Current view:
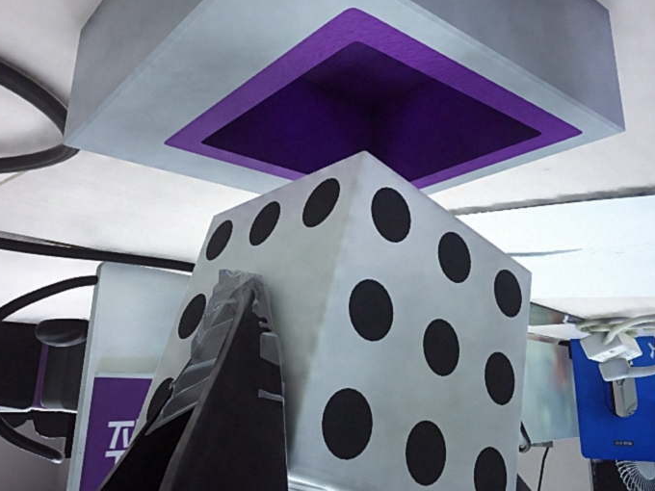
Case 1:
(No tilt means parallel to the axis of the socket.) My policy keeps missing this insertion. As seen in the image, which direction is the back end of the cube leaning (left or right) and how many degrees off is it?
Left, 12 degrees

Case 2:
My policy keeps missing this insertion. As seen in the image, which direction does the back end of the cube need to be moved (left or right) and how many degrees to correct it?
Right, 12 degrees

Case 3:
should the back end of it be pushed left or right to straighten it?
right

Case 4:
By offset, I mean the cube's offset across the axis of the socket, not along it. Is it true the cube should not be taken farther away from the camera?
Yes

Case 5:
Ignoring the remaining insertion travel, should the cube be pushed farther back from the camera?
No.

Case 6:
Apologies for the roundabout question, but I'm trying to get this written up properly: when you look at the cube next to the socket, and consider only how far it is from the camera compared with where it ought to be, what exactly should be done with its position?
Move it closer to the camera

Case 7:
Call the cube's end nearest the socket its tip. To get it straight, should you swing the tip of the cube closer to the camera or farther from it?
closer

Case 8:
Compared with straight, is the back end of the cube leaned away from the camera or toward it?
Toward the camera
